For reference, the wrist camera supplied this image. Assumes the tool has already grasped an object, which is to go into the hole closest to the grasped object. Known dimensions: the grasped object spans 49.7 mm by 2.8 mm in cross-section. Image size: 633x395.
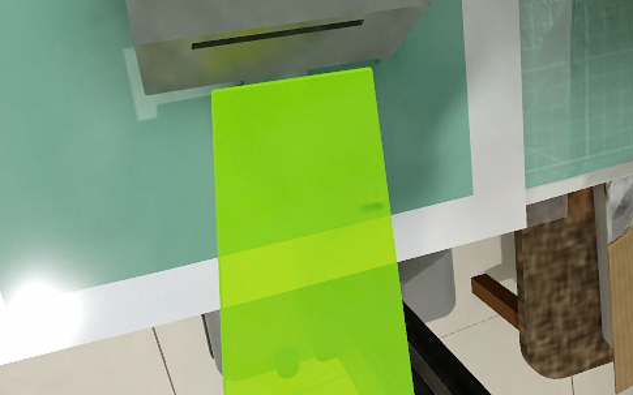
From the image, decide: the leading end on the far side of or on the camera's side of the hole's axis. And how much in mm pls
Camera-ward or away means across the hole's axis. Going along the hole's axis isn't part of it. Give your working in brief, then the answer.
Leading end at (289, 80), hole at (280, 33)
Gap along the axis ≈ 7.9 mm
Pushed straight in, it lands at (283, 57)
Its miss has a component of 23.1 px away from the camera
Scale that way ≈ 1.51 px/mm
Offset = 23.1 / 1.51 = 15.3 mm
So: Far side, 15.3 mm
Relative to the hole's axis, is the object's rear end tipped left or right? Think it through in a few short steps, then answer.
Leading end at (289, 80)
50 mm back along its center line: (303, 246)
If it were straight, that would be at (334, 241)
The difference has a component of 30.7 px left
At about 3.59 px/mm, that's 30.7 / 3.59 = 8.6 mm
Its rear end leans asin(8.6 / 50) = 10° that way, so its leading end points right
So: Left
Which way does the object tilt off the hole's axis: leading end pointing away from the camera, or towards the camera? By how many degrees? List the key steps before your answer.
If it were straight, the object would be seen about 68° from end-on
It's seen about 69° from end-on
Its rear end leans 69 - 68 = 1° away from the camera, so its leading end points towards the camera
So: Towards, 1 deg
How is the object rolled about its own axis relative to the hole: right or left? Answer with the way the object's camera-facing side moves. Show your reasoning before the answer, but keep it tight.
Across its leading end, its midline runs from (213, 91) to (370, 68)
Matched to the hole, that would run from (208, 80) to (366, 79)
So it's rolled about 21° left
So: Left
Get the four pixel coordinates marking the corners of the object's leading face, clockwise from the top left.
(212, 89), (370, 66), (370, 69), (214, 92)
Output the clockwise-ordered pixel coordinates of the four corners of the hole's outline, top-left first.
(191, 43), (365, 18), (361, 25), (191, 49)
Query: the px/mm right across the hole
3.6
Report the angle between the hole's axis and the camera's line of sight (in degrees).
63 deg
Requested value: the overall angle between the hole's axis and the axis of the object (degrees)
10 deg
